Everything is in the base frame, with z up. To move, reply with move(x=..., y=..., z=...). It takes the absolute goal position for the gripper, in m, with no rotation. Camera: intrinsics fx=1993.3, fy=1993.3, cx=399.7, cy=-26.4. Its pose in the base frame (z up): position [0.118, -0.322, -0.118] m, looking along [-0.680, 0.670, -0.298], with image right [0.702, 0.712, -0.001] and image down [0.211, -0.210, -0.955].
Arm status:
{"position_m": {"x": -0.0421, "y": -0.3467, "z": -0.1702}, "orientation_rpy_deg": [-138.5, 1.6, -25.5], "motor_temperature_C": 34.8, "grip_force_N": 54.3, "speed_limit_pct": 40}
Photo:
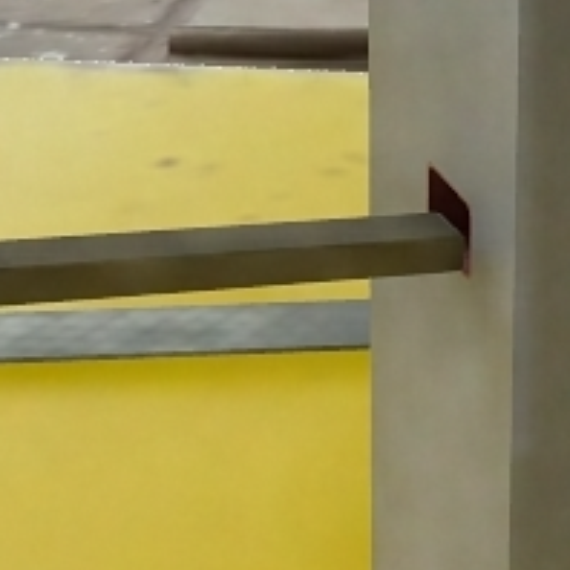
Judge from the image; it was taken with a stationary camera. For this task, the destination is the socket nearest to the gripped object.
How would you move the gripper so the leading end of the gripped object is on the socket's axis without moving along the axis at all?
move(x=-0.0452, y=-0.3452, z=-0.1700)

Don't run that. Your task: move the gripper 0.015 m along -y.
move(x=-0.0421, y=-0.3617, z=-0.1702)
